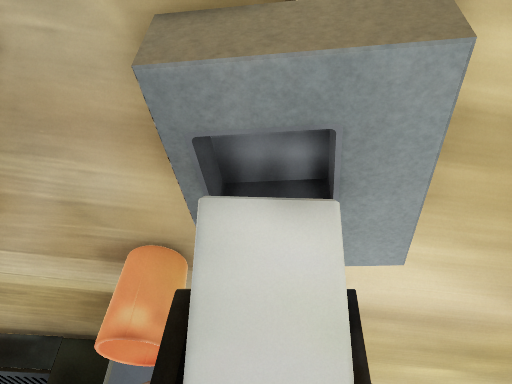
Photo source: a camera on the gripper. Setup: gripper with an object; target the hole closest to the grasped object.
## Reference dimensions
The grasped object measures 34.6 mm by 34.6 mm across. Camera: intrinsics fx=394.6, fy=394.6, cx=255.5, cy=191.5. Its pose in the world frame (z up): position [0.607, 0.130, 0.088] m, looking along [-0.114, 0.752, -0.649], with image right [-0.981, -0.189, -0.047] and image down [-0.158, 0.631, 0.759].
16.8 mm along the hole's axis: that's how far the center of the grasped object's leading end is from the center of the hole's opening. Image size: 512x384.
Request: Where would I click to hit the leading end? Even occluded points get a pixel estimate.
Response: (265, 220)
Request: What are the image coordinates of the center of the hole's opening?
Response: (268, 182)
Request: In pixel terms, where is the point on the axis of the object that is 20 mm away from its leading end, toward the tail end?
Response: (265, 292)
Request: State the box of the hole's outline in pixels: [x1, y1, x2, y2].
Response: [190, 128, 336, 222]
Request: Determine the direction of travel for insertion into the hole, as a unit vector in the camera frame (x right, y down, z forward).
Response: [0.05, -0.76, 0.65]
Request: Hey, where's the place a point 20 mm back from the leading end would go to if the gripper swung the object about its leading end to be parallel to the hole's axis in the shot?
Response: (263, 285)
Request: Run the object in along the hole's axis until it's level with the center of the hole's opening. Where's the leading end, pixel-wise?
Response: (267, 177)
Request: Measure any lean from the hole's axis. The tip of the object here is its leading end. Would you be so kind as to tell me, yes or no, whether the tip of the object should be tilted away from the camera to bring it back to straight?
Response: Yes
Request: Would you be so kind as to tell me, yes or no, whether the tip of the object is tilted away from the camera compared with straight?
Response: No
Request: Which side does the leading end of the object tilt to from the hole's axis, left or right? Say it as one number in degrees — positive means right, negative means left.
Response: -2
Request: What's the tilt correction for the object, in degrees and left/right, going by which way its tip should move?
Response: 2° right
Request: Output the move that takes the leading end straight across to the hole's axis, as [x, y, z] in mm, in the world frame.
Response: [-0.9, 2.2, 0.0]
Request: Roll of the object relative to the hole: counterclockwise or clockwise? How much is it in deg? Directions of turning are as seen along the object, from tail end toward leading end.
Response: 9° clockwise
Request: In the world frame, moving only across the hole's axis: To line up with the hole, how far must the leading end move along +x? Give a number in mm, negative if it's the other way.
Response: -0.9
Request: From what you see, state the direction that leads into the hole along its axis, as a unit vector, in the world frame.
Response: [0.00, 0.00, -1.00]
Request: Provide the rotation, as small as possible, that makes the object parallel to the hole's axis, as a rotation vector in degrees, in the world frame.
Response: [15, 5, 0]
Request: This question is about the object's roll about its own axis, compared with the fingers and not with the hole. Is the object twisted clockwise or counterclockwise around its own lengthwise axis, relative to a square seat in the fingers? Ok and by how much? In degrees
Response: 8° clockwise
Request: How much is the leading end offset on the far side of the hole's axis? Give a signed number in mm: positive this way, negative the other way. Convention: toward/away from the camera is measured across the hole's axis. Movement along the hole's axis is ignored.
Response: -2.3
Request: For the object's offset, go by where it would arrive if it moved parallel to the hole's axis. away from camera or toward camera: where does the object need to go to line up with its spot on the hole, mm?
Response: away from camera, 2.3 mm
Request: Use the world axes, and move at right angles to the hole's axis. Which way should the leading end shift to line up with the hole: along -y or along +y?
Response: +y
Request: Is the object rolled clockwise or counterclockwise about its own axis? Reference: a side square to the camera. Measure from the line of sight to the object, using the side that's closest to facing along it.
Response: clockwise
